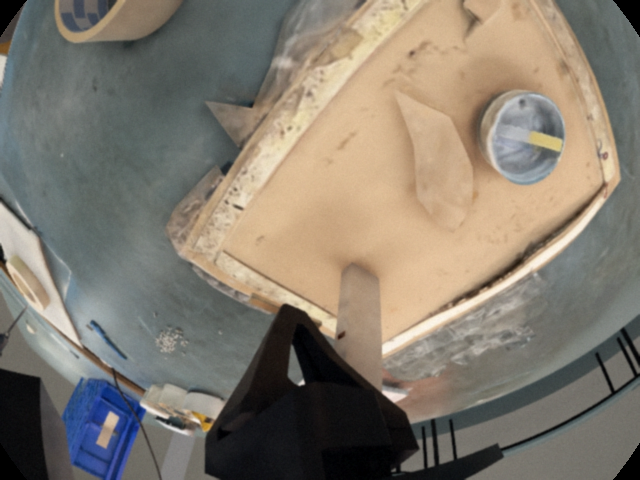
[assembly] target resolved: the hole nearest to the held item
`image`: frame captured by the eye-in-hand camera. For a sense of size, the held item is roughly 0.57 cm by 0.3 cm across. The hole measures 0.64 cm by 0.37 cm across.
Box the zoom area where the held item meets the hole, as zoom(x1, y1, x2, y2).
zoom(270, 290, 370, 390)
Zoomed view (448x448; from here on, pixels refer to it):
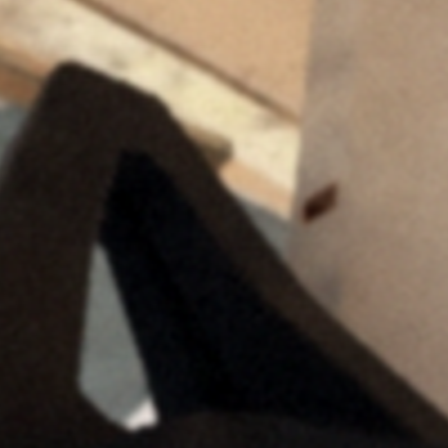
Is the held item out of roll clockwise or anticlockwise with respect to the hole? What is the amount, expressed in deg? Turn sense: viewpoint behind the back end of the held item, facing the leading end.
Can't tell exactly from this view: probably between 15° clockwise and 32° anticlockwise. A closer look or another angle would help.
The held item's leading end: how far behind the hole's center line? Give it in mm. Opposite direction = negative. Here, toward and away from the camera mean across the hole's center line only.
-0.6
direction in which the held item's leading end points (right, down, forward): [0.79, 0.46, 0.40]
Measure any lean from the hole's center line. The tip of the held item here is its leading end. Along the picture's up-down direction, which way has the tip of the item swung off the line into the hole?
Upward
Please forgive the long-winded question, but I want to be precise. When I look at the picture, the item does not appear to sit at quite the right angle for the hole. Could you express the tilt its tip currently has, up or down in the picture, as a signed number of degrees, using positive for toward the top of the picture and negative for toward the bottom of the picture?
+4°
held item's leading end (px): (221, 160)
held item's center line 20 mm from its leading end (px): (87, 107)
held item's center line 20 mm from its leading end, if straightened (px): (86, 93)
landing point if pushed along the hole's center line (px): (320, 206)
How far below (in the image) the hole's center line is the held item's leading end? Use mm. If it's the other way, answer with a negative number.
0.2
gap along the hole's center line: 15.9 mm
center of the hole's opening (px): (319, 204)
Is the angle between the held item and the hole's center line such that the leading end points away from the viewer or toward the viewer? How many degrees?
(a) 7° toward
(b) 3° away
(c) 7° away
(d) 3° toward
c
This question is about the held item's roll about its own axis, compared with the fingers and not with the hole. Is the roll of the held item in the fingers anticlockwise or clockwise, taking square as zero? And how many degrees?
Hard to tell from this view: somewhere between 39° clockwise and 8° anticlockwise. A closer look or another angle would help.
